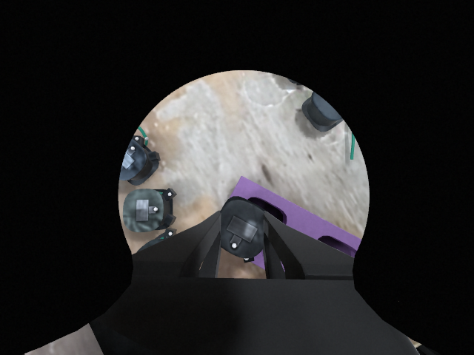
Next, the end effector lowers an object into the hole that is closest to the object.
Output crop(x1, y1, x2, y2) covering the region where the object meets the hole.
crop(180, 140, 320, 280)
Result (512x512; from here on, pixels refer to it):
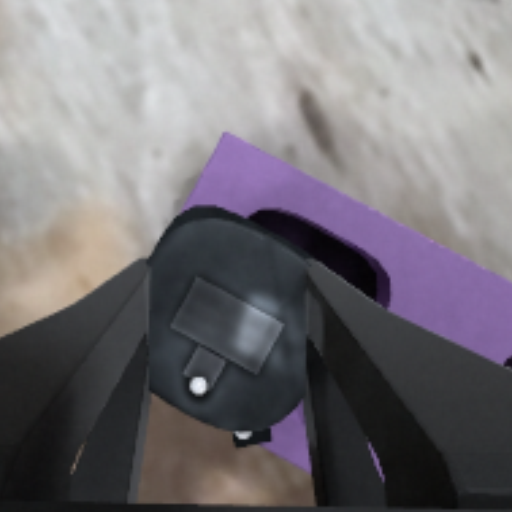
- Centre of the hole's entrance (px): [289, 311]
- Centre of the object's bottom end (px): [222, 314]
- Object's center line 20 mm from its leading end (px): [222, 332]
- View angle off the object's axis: 9°
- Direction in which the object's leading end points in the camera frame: [0.03, 0.10, 1.00]

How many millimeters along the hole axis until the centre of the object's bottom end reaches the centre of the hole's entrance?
Hard to tell when looking along the axis: probably 2 to 19 mm. A side view would settle it.
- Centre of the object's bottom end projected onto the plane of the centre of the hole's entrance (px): [223, 307]

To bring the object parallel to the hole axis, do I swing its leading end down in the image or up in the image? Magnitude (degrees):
Down, 2°

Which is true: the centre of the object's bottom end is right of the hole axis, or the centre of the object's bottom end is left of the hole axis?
Left

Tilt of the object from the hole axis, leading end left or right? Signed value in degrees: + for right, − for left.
0
